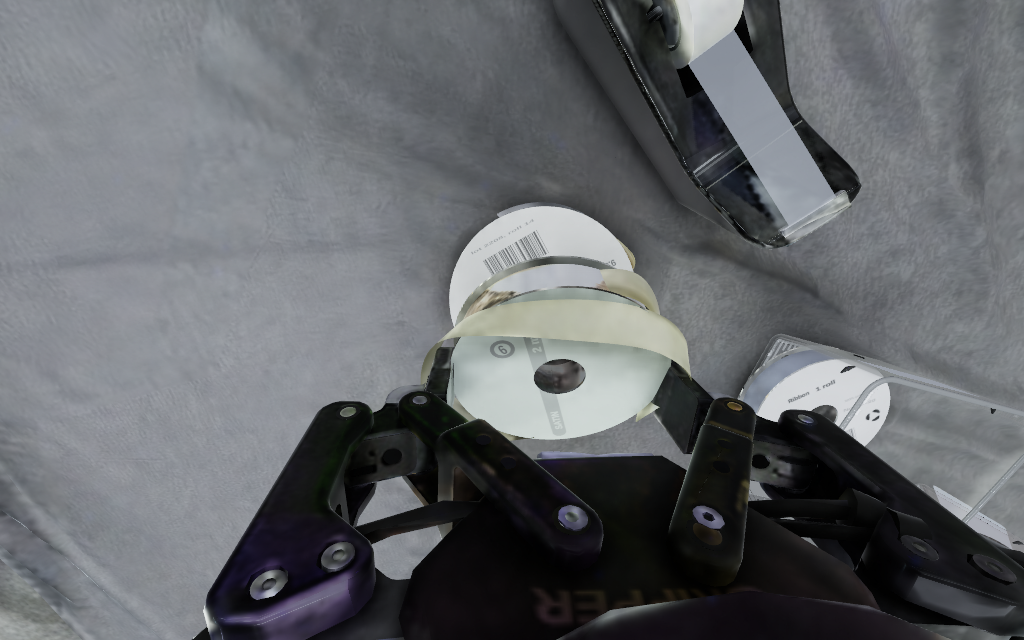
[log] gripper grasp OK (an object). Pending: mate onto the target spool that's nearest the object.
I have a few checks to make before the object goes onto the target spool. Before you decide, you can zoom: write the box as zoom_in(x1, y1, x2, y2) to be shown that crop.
zoom_in(370, 110, 790, 530)
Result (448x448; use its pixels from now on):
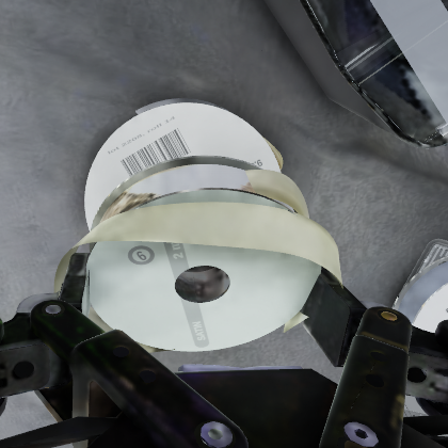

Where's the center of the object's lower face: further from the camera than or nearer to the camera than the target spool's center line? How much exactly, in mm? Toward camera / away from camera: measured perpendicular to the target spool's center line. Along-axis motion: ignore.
0 mm

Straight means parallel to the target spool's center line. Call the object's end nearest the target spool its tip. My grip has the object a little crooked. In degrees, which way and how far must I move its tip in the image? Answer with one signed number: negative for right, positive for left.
7°

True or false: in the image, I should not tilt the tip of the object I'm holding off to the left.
False

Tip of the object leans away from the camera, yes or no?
No

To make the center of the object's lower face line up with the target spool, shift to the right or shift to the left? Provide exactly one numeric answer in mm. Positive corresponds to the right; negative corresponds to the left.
1

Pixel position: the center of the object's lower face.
(196, 247)

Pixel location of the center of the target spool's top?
(184, 207)

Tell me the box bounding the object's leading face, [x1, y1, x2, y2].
[89, 155, 302, 313]

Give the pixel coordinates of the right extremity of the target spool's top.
(283, 173)

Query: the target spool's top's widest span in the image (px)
200 px

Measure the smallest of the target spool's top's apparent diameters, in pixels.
190 px

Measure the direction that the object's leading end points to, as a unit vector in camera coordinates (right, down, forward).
[-0.03, -0.64, 0.77]

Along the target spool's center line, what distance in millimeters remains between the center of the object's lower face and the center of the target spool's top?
46 mm

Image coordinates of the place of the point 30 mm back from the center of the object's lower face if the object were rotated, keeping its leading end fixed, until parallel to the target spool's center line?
(208, 285)

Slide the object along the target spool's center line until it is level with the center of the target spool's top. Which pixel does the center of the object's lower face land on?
(183, 208)
